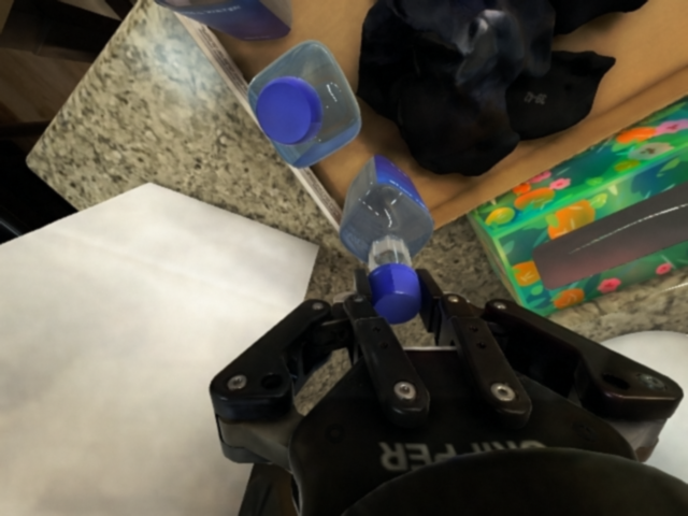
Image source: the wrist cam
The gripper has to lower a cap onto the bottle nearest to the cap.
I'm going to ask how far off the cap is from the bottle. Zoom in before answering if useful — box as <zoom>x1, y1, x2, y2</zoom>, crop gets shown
<zoom>320, 220, 440, 340</zoom>
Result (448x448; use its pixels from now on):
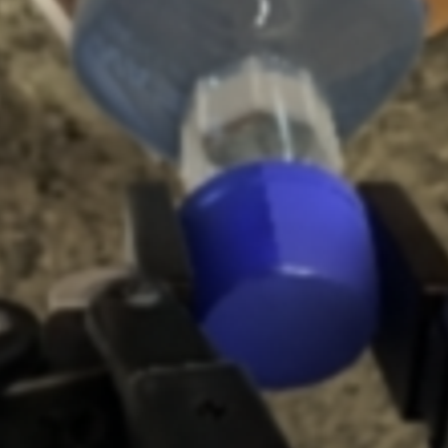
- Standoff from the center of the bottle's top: 6.5 mm
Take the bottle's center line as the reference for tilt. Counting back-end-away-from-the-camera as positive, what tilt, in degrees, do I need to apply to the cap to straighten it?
-9 degrees
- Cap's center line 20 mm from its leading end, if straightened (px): (273, 313)
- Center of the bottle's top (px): (261, 172)
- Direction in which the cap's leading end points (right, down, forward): [-0.01, -0.62, 0.79]
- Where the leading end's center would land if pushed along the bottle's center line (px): (263, 210)
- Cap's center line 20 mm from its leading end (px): (284, 327)
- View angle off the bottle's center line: 32 deg
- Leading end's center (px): (265, 232)
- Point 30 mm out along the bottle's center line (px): (273, 287)
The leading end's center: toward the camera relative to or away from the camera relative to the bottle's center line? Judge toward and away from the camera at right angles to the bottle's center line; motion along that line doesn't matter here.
Away
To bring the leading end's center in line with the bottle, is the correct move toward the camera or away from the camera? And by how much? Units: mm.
Toward, 7.4 mm
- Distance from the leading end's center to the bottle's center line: 7.4 mm
